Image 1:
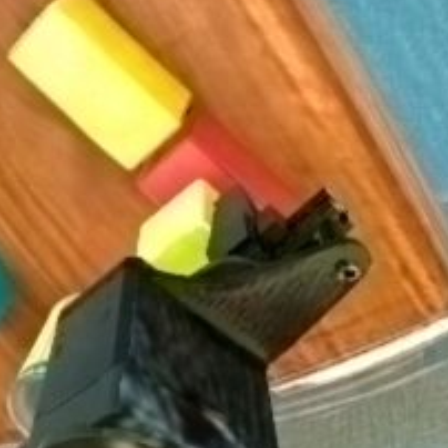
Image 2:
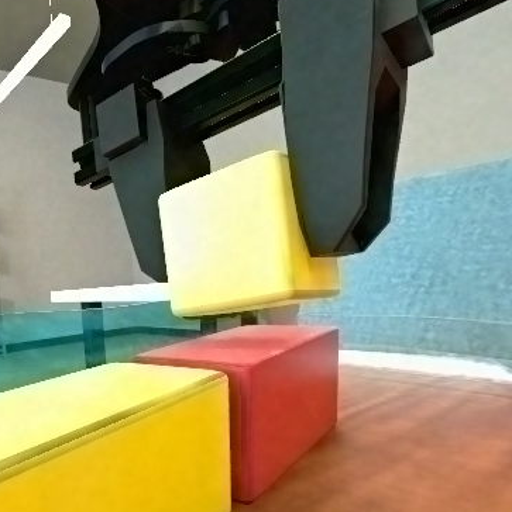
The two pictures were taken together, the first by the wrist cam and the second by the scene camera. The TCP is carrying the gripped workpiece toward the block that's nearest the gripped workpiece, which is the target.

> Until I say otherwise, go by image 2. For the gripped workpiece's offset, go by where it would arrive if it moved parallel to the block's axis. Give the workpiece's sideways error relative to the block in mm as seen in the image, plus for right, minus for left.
+2.5 mm
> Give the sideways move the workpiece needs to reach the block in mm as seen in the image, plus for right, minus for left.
-2.5 mm
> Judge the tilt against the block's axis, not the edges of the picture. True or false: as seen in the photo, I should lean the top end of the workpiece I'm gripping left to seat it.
False
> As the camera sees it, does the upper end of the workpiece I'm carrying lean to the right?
No
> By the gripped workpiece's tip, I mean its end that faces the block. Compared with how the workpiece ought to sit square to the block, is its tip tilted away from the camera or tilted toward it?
Toward it
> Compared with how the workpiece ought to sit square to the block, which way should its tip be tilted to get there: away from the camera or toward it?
Away from the camera
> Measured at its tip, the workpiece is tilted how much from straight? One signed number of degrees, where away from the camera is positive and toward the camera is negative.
-6.3°
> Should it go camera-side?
No.
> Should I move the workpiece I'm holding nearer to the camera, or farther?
I should move it farther.
